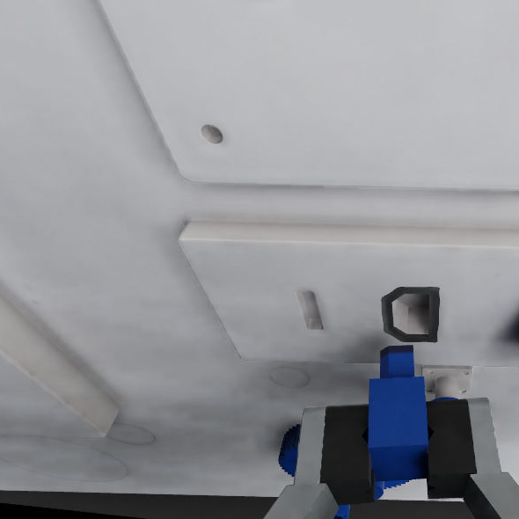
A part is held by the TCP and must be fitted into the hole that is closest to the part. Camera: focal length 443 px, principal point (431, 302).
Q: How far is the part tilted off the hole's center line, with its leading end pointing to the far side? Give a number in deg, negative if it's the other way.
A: -1.0
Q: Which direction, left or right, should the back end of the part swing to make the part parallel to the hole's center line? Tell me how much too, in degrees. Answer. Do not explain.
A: 4.9 degrees left
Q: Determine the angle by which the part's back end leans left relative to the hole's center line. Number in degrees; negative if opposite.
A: -4.9
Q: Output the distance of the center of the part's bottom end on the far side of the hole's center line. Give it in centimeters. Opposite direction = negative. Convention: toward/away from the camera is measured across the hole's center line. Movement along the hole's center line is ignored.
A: 0.31
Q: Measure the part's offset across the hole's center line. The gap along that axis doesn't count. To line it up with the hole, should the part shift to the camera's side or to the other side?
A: the camera's side
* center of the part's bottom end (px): (397, 363)
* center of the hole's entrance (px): (410, 316)
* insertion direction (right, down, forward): [0.02, -0.76, 0.66]
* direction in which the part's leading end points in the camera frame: [-0.07, -0.77, 0.64]
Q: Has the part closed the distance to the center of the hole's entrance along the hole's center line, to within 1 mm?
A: no
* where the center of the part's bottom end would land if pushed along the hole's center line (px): (400, 322)
